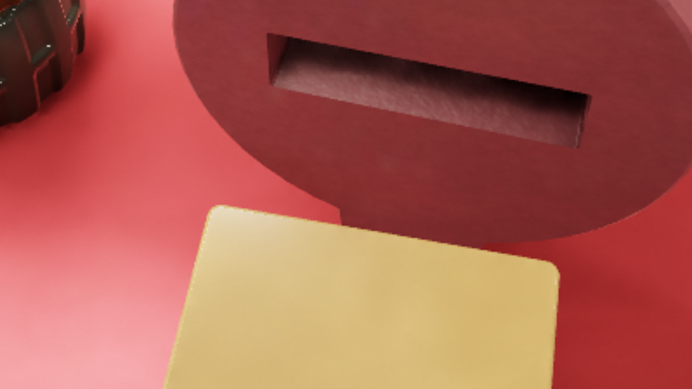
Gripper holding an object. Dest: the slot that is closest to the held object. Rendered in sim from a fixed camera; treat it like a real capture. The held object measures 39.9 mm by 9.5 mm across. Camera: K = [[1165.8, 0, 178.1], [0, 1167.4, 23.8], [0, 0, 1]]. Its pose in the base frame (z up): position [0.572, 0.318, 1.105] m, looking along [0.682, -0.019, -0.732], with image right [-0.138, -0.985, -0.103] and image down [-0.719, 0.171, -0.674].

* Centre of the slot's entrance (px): (420, 90)
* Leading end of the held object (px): (378, 248)
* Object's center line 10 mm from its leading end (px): (365, 328)
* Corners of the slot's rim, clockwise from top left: (266, 32), (592, 94), (579, 149), (269, 85)
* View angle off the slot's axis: 51°
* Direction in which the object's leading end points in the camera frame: [0.24, -0.80, 0.55]
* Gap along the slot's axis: 25 mm
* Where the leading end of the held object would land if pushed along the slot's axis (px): (421, 89)
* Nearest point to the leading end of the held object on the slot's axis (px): (377, 249)
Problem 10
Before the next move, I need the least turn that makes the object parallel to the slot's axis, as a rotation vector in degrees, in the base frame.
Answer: [3, 6, -5]
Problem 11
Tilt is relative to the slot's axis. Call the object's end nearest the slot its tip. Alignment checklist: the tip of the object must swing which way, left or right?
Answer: right
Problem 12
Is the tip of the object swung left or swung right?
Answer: It's swung left.
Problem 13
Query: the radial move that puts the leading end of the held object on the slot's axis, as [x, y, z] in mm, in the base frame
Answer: [0.1, 0.2, -0.2]
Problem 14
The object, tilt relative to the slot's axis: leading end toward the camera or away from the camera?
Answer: Toward
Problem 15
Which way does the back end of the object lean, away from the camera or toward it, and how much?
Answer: Away from the camera, 6 degrees.
